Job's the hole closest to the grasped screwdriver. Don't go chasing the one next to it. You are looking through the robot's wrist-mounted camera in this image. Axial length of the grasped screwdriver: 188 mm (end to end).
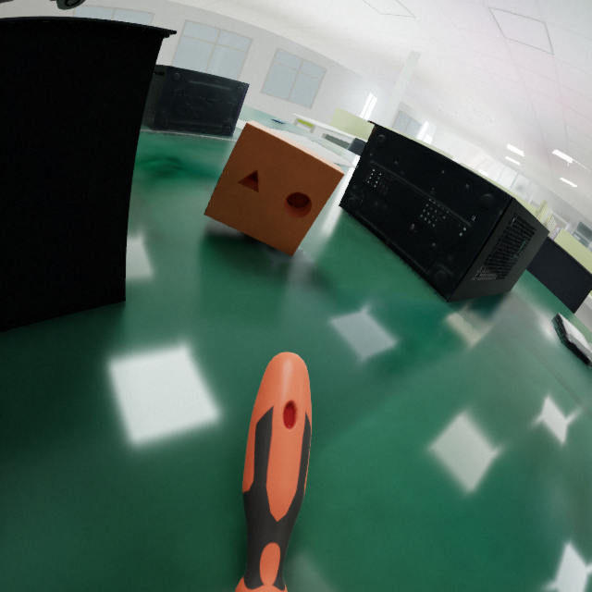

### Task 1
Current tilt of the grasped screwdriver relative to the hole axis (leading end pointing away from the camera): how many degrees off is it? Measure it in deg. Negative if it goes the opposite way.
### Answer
-17
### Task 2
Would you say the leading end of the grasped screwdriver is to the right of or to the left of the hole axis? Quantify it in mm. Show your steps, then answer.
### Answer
Leading end at (289, 354), hole at (297, 205)
Gap along the axis ≈ 196.8 mm
Pushed straight in, it lands at (295, 205)
Its miss has a component of 2.5 px to the left
Scale that way ≈ 1.01 px/mm
Offset = 2.5 / 1.01 = 2.5 mm
=> left, 2.5 mm
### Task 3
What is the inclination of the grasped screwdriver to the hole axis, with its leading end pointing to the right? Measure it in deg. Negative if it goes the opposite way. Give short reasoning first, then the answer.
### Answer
Leading end at (289, 354)
50 mm back along its center line: (276, 468)
If it were straight, that would be at (285, 459)
The difference has a component of 9.3 px to the left
At about 2.81 px/mm, that's 9.3 / 2.81 = 3.3 mm
Its tail end leans asin(3.3 / 50) = 4° that way, so its leading end points to the right
=> 4
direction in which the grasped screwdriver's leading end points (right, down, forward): [0.09, -0.79, 0.61]
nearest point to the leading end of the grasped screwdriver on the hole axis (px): (294, 354)
